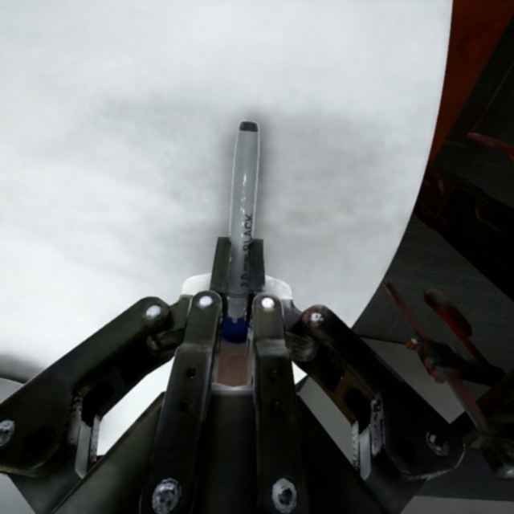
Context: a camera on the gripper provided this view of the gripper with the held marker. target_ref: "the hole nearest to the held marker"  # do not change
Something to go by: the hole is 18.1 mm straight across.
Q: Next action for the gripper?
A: Swing the held marker's back end 10.8° toward the camera, pivoting on its leading end. Shift the held marker 3 mm toward the camera. Then push it straight in.
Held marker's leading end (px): x=234, y=322
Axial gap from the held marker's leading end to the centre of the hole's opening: 2 mm
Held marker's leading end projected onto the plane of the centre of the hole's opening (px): x=234, y=325
